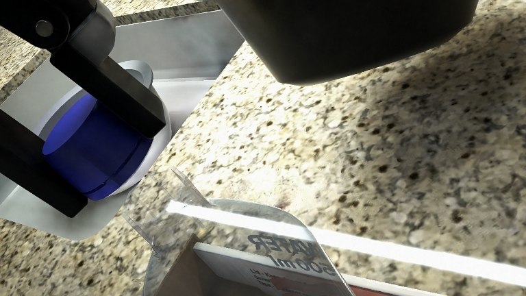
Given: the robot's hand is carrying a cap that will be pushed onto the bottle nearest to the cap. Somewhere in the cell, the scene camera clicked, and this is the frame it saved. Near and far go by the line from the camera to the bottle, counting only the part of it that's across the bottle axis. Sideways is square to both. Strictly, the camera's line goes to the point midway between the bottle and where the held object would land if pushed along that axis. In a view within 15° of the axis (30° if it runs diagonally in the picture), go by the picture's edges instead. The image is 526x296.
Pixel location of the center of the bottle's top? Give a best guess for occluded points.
[153, 194]
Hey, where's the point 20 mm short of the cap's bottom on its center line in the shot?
[74, 124]
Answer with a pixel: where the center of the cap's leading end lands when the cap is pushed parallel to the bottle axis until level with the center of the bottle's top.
[147, 188]
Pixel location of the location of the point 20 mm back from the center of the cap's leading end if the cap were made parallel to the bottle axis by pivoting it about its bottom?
[83, 119]
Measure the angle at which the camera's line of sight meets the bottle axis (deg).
57°
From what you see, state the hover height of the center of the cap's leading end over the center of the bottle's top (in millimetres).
14.2 mm
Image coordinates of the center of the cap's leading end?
[123, 161]
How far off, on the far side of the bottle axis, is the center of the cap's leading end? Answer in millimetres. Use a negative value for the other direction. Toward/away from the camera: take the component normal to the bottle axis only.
5.1
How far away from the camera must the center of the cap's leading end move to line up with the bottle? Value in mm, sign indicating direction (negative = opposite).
-5.1
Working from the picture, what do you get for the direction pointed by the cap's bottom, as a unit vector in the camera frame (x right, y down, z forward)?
[0.63, 0.59, 0.51]
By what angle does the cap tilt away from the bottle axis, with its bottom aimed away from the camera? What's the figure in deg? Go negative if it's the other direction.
-8
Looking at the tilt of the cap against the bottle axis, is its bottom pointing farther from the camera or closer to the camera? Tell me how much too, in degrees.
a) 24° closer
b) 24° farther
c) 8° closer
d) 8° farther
c
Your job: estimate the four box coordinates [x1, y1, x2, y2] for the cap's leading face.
[89, 123, 157, 202]
